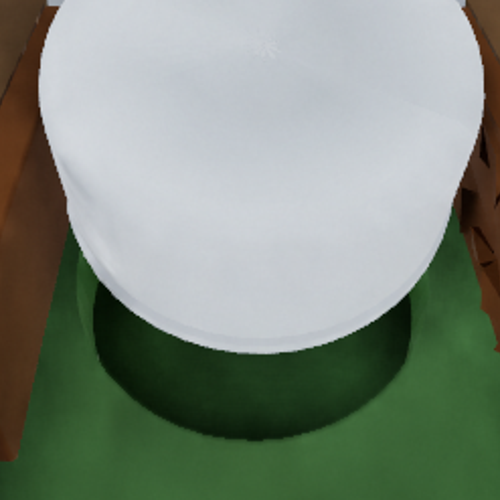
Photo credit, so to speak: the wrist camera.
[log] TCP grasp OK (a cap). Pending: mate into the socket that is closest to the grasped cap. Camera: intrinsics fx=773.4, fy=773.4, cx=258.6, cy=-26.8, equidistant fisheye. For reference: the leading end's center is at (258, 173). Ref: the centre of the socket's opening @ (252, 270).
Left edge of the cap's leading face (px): (70, 167)
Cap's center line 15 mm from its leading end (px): (262, 54)
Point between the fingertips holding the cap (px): (256, 66)
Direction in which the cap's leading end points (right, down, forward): [-0.02, 0.71, 0.70]
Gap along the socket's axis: 16 mm
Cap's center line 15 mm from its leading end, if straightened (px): (261, 46)
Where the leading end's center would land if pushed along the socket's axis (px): (257, 265)

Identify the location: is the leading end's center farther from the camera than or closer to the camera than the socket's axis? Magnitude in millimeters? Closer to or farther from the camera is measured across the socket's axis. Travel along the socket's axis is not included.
Farther, 1 mm

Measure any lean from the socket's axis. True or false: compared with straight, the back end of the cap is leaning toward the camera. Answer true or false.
true

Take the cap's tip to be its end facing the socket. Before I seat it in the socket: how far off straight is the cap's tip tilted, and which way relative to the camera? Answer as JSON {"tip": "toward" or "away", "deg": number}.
{"tip": "away", "deg": 3}

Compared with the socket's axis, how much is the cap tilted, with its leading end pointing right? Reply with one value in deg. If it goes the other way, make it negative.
0
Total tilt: 3°
